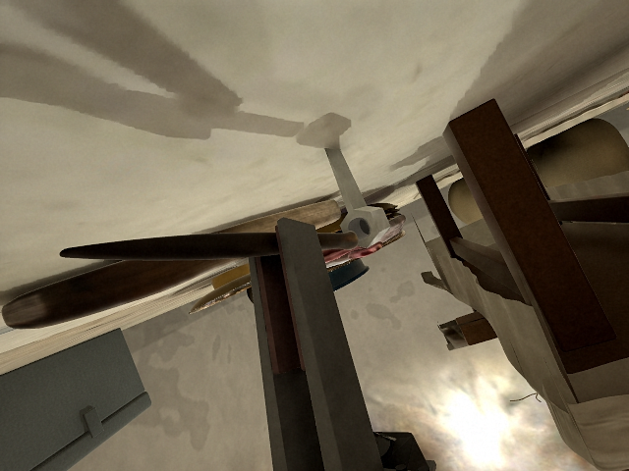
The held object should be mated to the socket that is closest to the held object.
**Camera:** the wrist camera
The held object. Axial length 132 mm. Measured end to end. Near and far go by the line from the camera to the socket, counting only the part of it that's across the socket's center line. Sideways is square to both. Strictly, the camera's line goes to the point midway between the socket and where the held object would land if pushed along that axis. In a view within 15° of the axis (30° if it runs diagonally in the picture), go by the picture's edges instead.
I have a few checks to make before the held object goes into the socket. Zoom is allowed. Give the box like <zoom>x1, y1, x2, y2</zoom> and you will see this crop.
<zoom>290, 200, 390, 300</zoom>
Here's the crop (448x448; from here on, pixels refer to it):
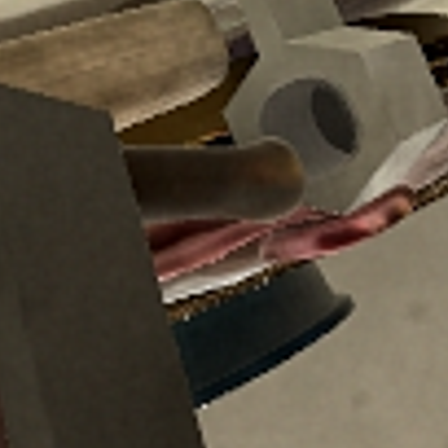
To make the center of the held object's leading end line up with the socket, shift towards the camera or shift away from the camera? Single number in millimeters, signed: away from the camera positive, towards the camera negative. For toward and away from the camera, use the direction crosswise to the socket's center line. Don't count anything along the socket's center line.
-4.4
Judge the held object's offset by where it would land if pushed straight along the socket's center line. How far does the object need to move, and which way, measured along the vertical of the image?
4.7 mm toward the top
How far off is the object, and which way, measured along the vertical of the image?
4.7 mm toward the bottom
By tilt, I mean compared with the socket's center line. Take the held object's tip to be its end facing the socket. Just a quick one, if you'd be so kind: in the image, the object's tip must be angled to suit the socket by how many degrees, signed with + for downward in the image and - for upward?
-11°
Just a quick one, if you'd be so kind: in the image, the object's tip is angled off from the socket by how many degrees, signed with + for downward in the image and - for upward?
+11°
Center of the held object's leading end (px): x=272, y=180
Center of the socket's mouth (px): x=307, y=127
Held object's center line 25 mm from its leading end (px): x=169, y=184
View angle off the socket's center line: 25°
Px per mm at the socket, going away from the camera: 6.6
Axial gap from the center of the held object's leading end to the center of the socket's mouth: 7.5 mm
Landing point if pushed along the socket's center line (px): x=294, y=169
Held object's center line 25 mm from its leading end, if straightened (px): x=184, y=222
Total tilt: 11°
